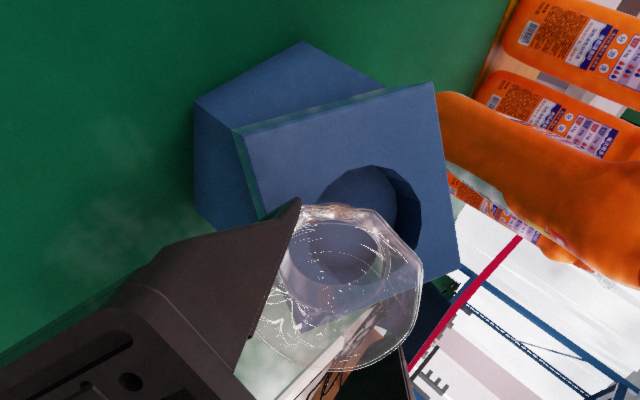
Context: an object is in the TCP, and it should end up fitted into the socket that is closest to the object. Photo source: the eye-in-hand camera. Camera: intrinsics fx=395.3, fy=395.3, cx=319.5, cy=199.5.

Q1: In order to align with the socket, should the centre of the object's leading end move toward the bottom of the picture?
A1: no
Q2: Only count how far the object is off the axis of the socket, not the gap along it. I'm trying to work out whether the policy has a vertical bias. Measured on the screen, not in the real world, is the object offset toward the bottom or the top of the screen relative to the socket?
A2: Bottom
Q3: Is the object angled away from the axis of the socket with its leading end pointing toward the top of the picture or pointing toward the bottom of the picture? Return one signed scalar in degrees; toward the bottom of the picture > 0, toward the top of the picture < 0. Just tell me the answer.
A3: -8
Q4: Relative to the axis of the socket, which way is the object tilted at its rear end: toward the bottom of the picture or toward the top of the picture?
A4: down
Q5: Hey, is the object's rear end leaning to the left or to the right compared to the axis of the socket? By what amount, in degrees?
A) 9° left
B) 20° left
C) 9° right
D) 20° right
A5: B
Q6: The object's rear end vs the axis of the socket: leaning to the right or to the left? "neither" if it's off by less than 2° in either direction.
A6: left
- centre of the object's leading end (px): x=332, y=246
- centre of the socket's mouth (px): x=367, y=227
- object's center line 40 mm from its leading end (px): x=329, y=299
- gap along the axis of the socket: 8.5 mm
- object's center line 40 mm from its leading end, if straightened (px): x=370, y=283
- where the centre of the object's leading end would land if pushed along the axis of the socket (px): x=326, y=240
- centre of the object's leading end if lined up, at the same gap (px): x=375, y=232
